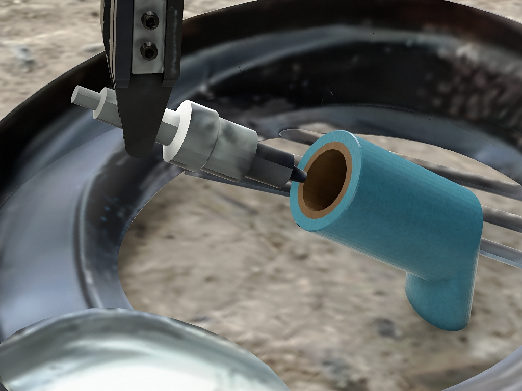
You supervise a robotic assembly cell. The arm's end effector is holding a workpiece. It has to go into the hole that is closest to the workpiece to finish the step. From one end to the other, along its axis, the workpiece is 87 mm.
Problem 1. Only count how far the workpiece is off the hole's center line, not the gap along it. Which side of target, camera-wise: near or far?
Far.
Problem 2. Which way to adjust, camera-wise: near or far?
Near.
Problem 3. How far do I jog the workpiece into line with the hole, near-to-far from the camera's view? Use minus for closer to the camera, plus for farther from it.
-3.7 mm
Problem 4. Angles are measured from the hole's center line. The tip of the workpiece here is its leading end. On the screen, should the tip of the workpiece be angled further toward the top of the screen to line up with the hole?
No
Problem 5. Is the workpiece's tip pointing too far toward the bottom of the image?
No
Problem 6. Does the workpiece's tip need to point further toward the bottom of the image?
Yes
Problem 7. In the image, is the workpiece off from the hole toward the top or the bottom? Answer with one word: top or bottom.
bottom
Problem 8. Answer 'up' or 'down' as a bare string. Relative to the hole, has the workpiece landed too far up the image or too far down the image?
down
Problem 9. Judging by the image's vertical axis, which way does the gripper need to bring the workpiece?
Up
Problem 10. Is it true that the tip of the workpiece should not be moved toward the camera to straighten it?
Yes
